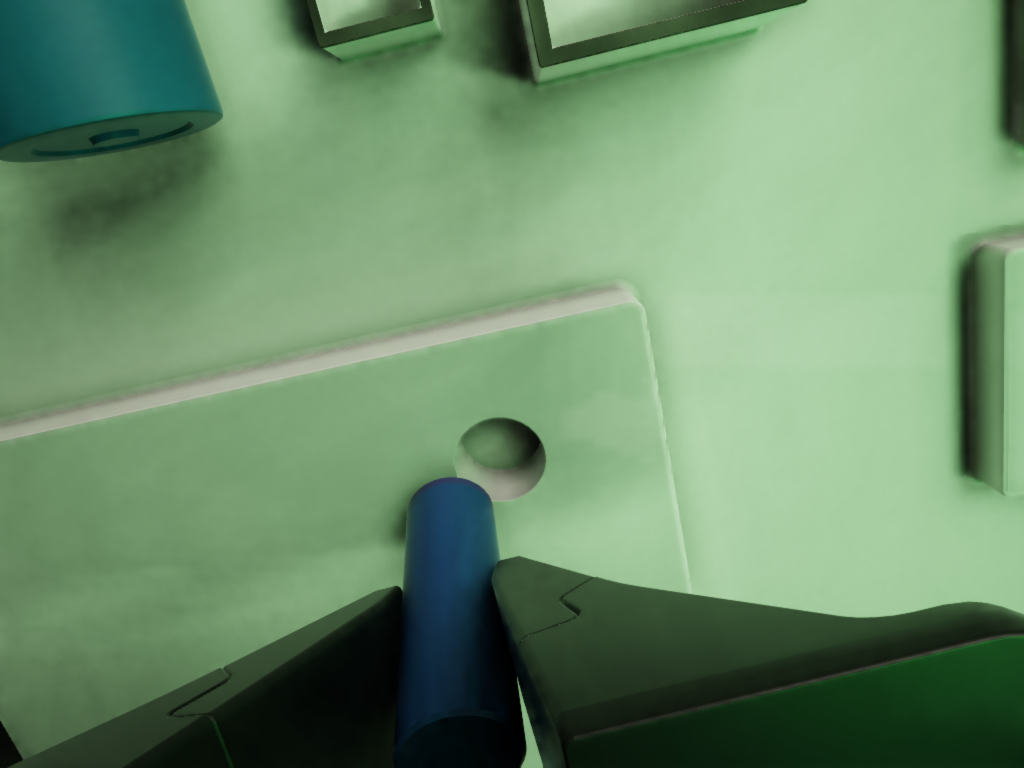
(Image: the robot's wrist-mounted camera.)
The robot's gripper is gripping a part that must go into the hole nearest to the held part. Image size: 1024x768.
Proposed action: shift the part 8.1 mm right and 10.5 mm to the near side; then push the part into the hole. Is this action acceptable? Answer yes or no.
No. Swing the part's tail end 6.7 degrees left and 6.2 degrees to the near side, pivoting on its leading end. Then make that move, and guide it straight in.
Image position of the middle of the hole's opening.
(499, 460)
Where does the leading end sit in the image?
(450, 512)
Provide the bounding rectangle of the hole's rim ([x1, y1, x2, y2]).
[454, 418, 544, 501]
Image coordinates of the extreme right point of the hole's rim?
(544, 465)
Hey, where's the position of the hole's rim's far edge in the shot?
(494, 501)
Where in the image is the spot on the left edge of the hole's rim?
(454, 455)
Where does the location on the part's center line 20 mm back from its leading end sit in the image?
(453, 586)
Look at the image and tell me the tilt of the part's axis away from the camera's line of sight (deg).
35.9 degrees
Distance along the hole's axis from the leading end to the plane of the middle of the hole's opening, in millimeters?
2.2 mm
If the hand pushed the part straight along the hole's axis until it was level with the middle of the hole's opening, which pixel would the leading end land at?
(451, 506)
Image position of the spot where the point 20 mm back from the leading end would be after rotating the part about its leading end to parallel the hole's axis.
(439, 574)
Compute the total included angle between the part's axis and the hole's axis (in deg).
9.1 degrees
